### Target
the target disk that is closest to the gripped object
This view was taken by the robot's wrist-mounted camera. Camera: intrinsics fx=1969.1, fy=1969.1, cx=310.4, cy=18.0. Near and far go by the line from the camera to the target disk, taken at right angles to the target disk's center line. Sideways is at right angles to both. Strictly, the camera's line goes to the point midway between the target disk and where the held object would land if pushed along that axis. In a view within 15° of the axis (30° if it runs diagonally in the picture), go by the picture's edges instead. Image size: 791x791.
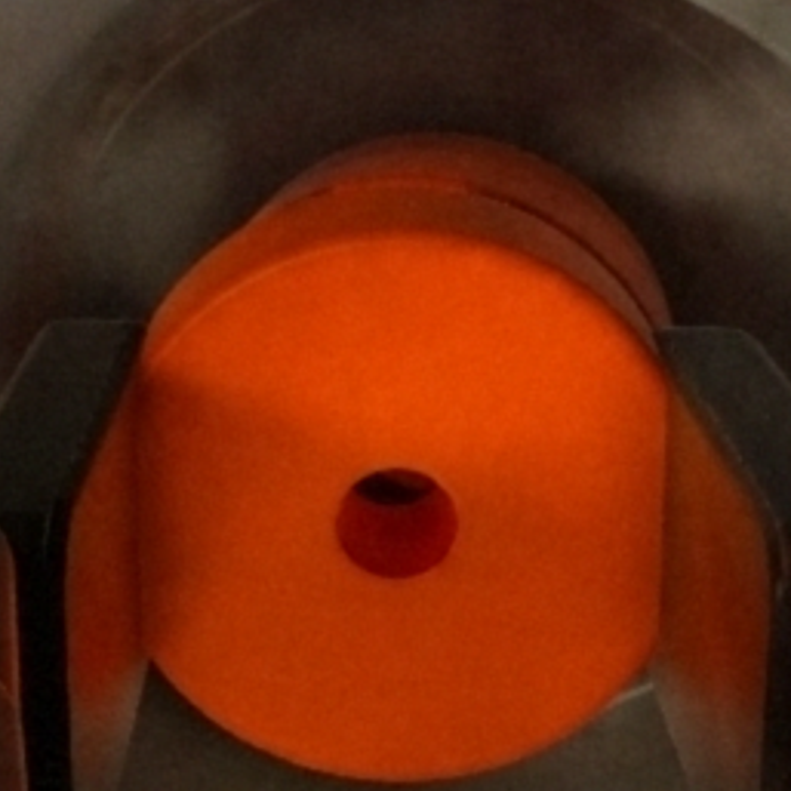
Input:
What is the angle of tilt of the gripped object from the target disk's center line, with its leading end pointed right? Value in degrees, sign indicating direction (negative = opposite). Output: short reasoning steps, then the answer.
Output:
Leading end at [397, 447]
10 mm back along its center line: [401, 519]
If it were straight, that would be at [373, 505]
The difference has a component of 31.8 px right
At about 16.55 px/mm, that's 31.8 / 16.55 = 1.9 mm
Its back end leans asin(1.9 / 10) = 11° that way, so its leading end points left
=> -11
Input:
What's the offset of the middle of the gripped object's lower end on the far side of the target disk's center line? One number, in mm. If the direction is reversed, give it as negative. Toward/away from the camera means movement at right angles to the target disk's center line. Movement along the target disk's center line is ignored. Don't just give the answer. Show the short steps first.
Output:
Leading end at [397, 447], target disk at [413, 439]
Gap along the axis ≈ 6.3 mm
Pushed straight on, it lands at [410, 416]
Its miss has a component of 20.0 px to the near side
Scale that way ≈ 13.7 px/mm
Offset = 20.0 / 13.7 = 1.5 mm
=> -1.5
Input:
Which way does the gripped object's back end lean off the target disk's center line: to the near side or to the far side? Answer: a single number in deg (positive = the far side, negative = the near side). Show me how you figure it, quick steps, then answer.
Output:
Leading end at [397, 447]
10 mm back along its center line: [401, 519]
If it were straight, that would be at [373, 505]
The difference has a component of 2.8 px to the far side
At about 15.38 px/mm, that's 2.8 / 15.38 = 0.2 mm
Its back end leans asin(0.2 / 10) = 1° that way, so its leading end points to the near side
=> 1
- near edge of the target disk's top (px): [513, 198]
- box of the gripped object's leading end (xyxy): [119, 182, 677, 697]
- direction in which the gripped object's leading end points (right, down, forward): [0.02, -0.22, 0.97]
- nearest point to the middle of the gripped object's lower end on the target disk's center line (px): [400, 471]
